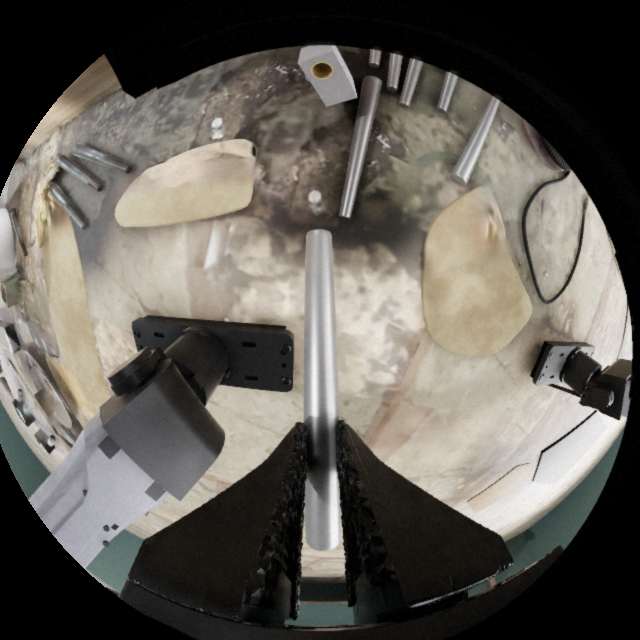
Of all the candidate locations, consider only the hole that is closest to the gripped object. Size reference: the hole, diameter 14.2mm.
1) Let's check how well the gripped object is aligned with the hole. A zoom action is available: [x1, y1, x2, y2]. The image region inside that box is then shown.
[150, 30, 500, 380]
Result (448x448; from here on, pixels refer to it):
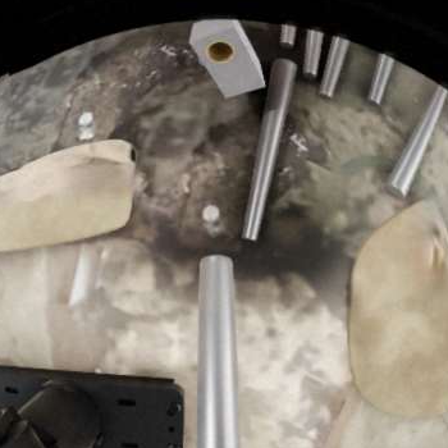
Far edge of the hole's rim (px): (220,61)
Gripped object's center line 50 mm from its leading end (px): (218,418)
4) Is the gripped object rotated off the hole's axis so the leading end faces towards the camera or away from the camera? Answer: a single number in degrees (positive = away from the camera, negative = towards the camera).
-5
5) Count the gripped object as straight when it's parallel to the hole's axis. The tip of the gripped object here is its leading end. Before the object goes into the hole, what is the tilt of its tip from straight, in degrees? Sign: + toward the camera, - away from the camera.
+5°
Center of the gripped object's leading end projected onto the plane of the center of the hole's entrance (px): (217,64)
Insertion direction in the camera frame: [0.00, -0.99, 0.12]
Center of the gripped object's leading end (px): (216,260)
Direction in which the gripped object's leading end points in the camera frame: [-0.01, -1.00, 0.04]
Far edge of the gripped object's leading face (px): (216,266)
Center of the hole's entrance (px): (220,52)
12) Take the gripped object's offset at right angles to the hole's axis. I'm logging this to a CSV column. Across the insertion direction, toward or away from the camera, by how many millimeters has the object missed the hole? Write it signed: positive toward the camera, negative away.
-9.3
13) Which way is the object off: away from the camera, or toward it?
away
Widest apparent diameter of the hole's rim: 25 px
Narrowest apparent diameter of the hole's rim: 19 px
